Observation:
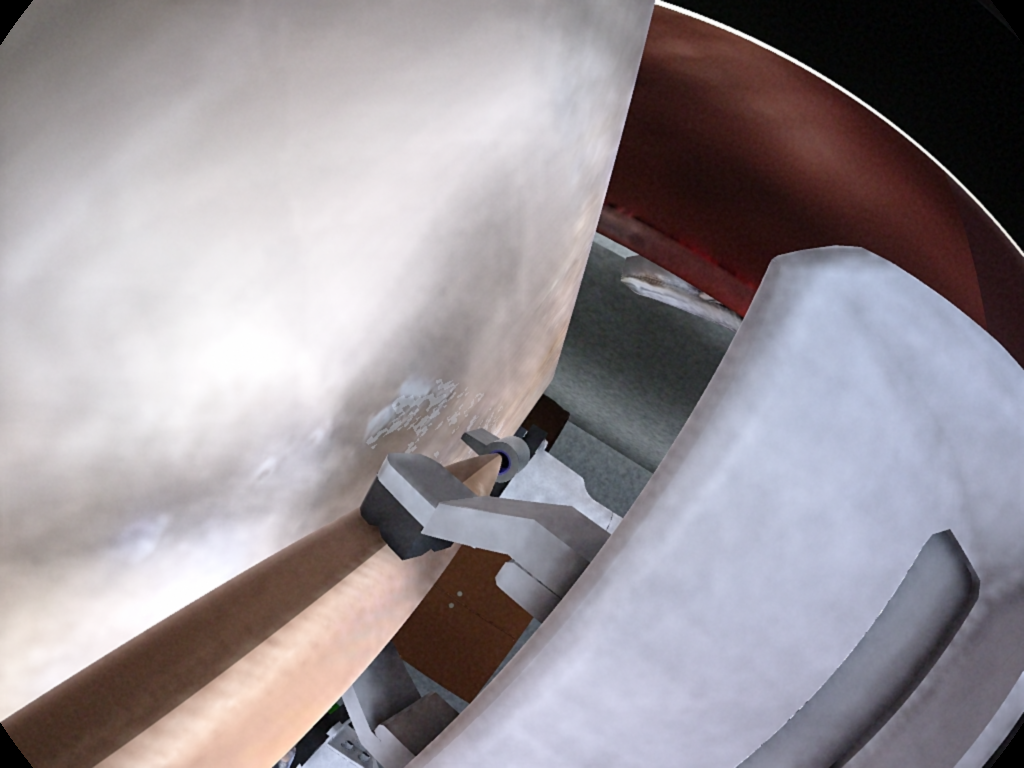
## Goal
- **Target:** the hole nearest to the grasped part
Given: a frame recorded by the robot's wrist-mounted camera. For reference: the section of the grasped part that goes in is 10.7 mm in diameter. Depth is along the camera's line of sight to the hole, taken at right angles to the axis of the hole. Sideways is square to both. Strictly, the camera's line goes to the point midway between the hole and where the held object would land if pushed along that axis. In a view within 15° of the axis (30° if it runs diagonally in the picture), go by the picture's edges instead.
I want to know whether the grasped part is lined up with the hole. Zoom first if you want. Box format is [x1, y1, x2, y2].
[450, 410, 550, 510]
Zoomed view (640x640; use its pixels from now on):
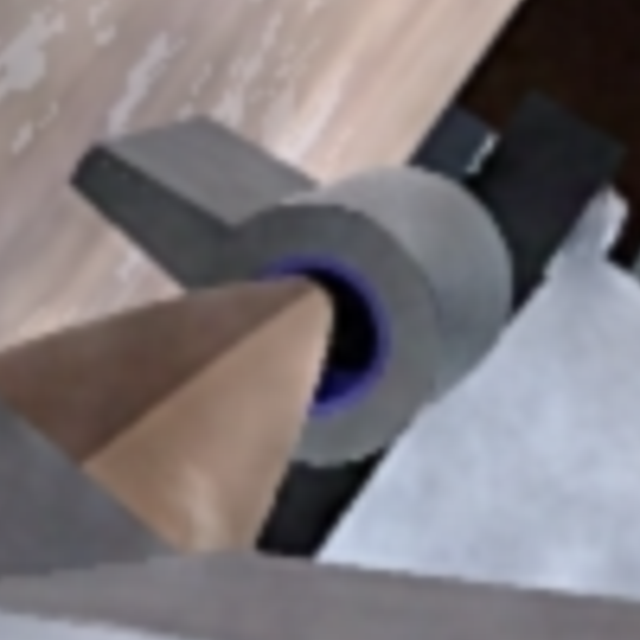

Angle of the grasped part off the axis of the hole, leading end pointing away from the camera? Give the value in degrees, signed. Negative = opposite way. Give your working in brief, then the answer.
If it were straight, the grasped part would be seen about 17° from end-on
It's seen about 15° from end-on
Its back end leans 17 - 15 = 2° closer to the camera, so its leading end points farther from the camera
Answer: 2
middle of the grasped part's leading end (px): (299, 309)
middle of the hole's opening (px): (309, 335)
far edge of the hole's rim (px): (253, 369)
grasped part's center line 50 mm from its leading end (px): (160, 432)
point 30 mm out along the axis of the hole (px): (216, 392)
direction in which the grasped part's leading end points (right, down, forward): [0.16, 0.00, 0.99]
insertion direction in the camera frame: [0.22, 0.03, 0.98]
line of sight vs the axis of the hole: 17°
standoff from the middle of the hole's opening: 3.0 mm
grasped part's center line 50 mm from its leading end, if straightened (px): (123, 409)
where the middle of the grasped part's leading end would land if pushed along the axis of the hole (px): (308, 305)
